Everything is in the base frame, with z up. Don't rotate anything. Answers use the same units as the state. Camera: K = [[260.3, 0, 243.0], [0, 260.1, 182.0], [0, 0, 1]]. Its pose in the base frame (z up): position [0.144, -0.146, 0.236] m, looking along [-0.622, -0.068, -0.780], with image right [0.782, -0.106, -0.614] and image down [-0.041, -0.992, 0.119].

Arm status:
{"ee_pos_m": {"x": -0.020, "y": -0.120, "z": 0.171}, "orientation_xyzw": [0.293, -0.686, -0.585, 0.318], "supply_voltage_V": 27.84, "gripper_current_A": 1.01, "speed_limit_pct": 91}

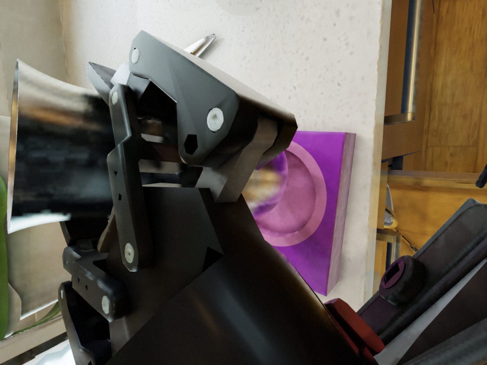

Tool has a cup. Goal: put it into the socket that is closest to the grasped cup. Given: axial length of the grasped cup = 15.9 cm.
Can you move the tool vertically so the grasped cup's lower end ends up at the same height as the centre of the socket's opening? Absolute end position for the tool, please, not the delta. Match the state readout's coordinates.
{"x": -0.020, "y": -0.120, "z": 0.149}
